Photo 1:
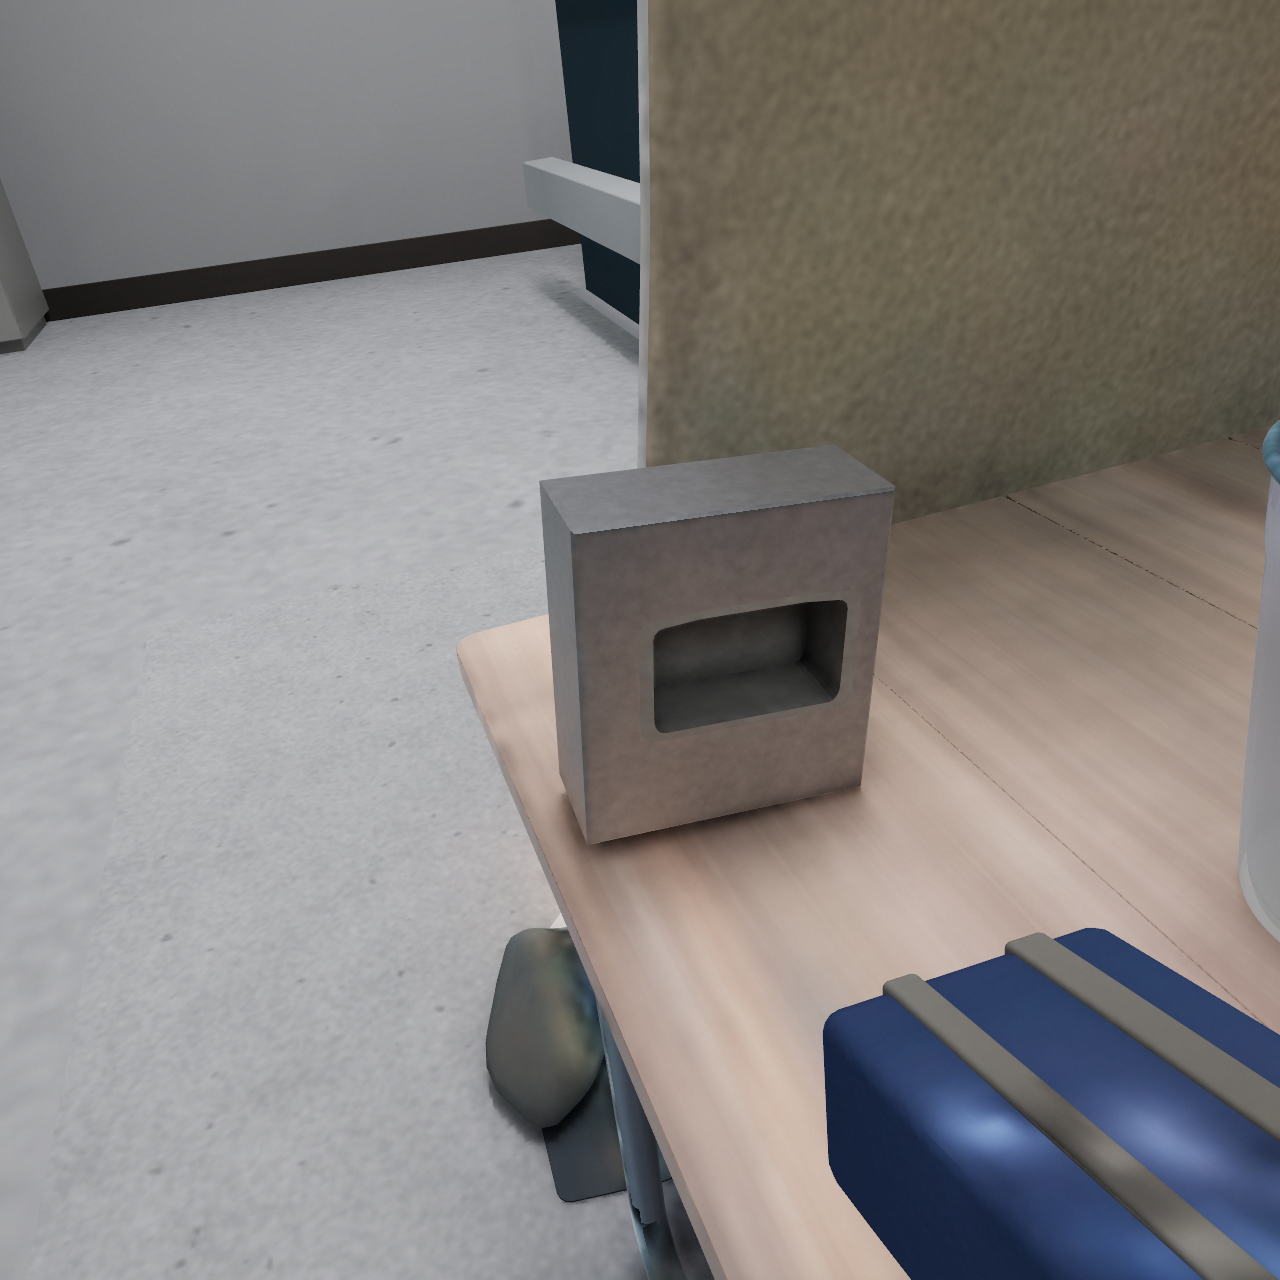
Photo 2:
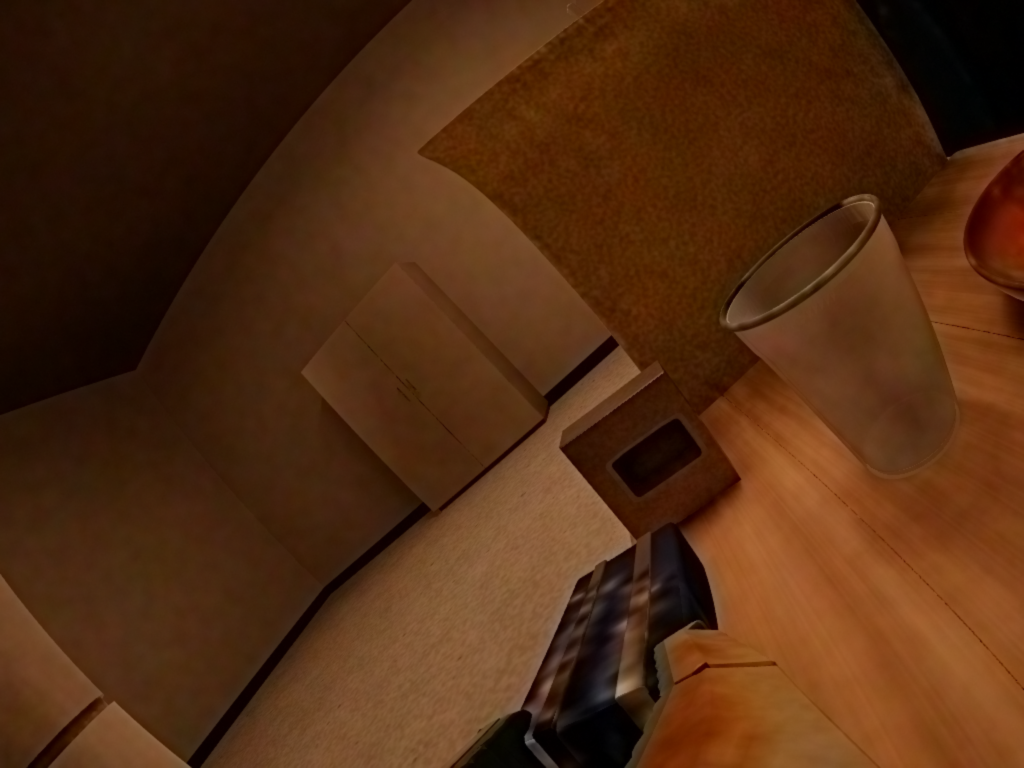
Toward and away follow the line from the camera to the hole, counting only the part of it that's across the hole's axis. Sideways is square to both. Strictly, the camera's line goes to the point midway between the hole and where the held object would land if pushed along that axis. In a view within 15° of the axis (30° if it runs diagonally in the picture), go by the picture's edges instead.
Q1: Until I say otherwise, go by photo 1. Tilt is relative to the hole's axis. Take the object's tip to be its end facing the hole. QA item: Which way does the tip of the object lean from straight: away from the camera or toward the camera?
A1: The tip leans 10.8° away from the camera.
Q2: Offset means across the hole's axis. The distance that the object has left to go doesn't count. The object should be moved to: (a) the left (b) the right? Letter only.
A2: b
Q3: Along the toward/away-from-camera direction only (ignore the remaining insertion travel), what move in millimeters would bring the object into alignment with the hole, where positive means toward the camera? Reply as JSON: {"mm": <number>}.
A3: {"mm": -18}
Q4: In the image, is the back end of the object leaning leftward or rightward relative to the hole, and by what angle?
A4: Rightward, 12.2°
